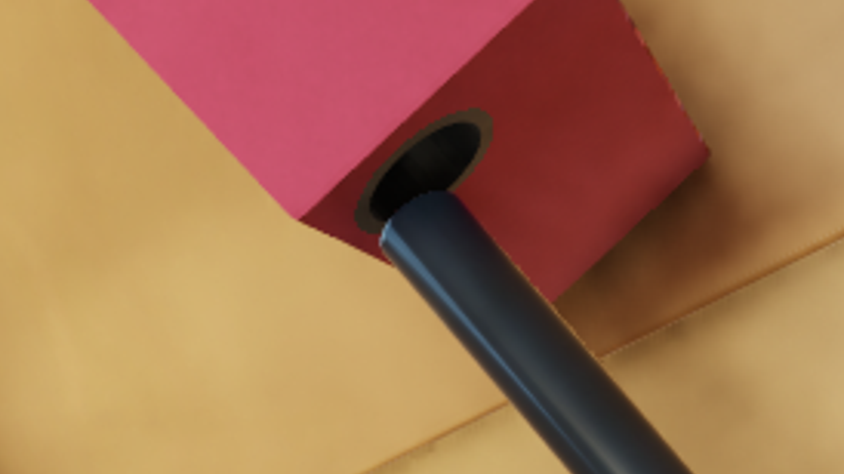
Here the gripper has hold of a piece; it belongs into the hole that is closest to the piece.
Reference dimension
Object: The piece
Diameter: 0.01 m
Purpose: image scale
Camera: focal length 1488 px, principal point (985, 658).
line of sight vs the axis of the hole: 69 degrees
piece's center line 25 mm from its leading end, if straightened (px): (582, 399)
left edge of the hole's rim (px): (373, 218)
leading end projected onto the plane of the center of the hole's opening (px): (400, 203)
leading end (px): (419, 222)
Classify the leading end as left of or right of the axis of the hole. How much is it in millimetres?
left, 4.2 mm
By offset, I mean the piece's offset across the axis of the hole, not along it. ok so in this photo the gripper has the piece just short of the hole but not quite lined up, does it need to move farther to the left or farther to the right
farther to the right
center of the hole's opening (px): (426, 172)
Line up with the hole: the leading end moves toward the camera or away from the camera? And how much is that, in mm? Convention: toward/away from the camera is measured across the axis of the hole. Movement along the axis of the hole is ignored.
toward, 1.8 mm
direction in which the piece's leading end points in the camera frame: [-0.65, -0.76, 0.06]
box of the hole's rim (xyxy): [370, 121, 480, 221]
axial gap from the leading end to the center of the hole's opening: 2.7 mm
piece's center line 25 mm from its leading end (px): (567, 397)
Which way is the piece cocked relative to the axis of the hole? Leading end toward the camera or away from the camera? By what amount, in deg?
away, 9 degrees
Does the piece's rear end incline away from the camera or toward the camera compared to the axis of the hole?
toward
